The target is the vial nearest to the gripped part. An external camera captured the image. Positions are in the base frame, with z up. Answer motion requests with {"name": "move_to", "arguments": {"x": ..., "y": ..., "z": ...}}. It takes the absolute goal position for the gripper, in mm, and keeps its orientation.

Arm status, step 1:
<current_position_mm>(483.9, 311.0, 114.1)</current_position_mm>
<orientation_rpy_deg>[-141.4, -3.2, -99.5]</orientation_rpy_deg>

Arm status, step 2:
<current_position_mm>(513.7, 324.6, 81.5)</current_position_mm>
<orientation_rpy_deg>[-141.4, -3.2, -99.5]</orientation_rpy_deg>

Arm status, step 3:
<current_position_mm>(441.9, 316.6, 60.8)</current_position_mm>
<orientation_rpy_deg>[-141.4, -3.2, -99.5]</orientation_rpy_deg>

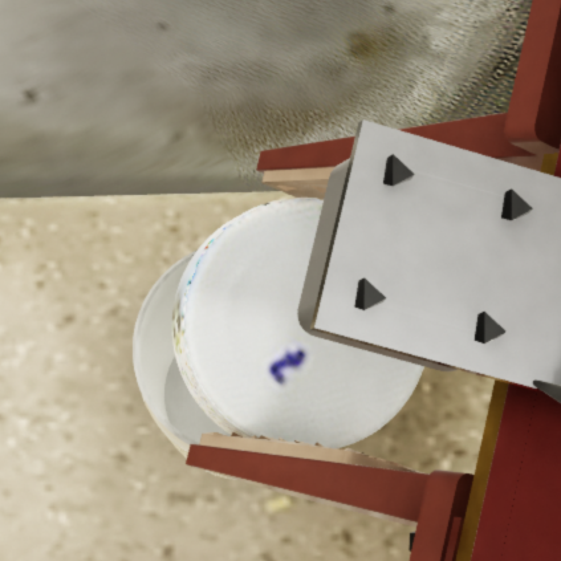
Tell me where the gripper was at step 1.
(483.9, 311.0, 114.1)
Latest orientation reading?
[-141.4, -3.2, -99.5]
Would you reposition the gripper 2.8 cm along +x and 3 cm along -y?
{"name": "move_to", "arguments": {"x": 469.9, "y": 286.6, "z": 60.8}}
